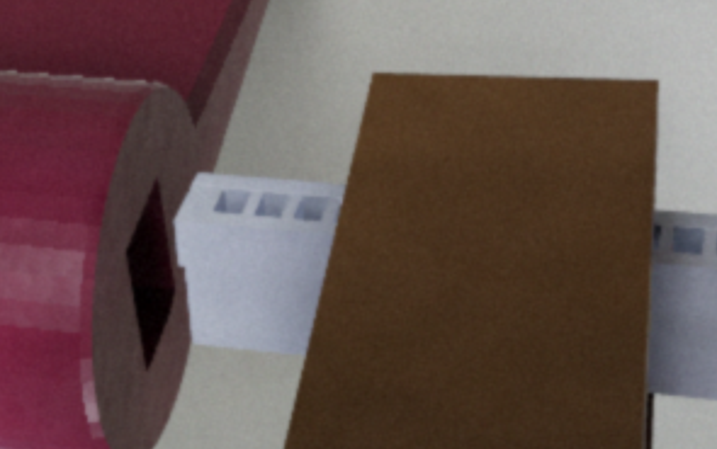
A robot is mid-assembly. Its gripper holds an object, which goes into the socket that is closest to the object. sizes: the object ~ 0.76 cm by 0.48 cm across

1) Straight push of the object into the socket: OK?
No. Roll the object 9° anticlockwise, as seen from its tail end. Move the object 1.1 mm toward the bottom of the picture and 7.7 mm away from the viewer. Then push it straight in.
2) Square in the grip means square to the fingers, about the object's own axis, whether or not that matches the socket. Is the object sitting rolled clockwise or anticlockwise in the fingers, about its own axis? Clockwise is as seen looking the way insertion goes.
clockwise
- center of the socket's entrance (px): (152, 274)
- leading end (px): (189, 257)
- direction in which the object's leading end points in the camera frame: [-0.94, -0.06, 0.33]
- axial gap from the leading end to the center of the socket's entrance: 4.1 mm
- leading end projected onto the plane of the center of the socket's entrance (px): (113, 249)
